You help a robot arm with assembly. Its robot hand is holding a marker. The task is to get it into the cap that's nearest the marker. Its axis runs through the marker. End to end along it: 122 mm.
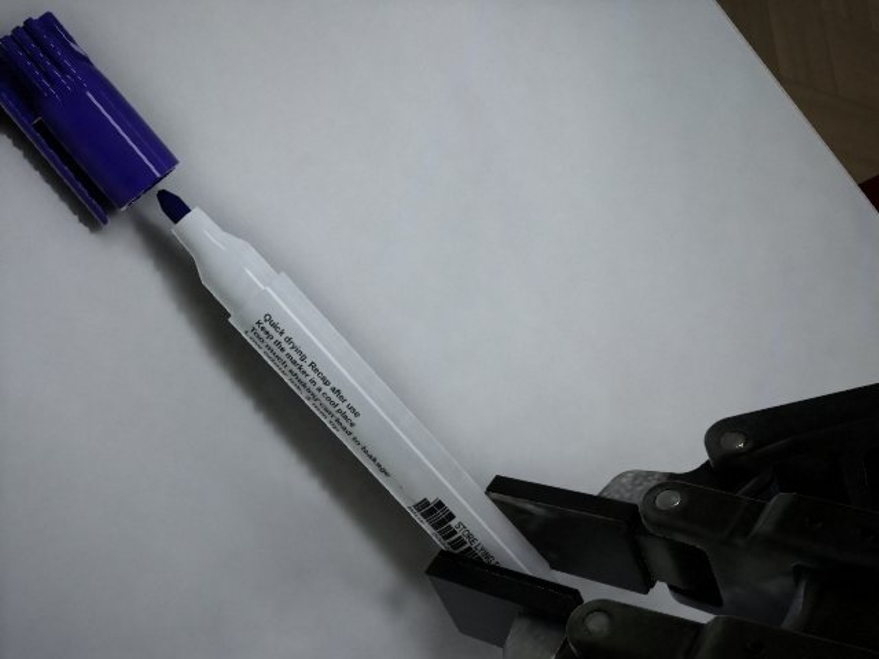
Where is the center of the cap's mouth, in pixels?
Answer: (150,187)
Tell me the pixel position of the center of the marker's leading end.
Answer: (158,190)
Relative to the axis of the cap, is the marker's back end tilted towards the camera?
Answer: Yes
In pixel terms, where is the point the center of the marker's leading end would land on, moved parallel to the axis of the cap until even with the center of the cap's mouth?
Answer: (153,184)
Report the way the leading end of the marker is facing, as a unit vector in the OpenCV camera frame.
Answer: [-0.66, -0.74, -0.17]
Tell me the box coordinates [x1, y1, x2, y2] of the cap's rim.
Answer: [124, 167, 176, 207]
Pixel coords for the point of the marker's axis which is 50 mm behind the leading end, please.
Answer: (325,371)
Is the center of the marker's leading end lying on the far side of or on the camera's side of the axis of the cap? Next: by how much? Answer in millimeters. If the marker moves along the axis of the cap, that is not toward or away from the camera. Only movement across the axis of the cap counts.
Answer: Can't tell exactly from this view: somewhere between 24.0 mm to the camera's side and 4.0 mm to the far side. I'd look again from closer, or from another side.
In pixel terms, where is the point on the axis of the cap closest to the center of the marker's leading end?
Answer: (155,193)
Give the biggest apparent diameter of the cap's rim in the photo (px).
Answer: 65 px
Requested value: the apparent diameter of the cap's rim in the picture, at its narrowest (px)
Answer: 3 px
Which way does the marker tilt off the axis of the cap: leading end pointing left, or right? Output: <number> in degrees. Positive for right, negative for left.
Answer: -2
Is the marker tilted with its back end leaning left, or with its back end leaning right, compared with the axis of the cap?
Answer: Right
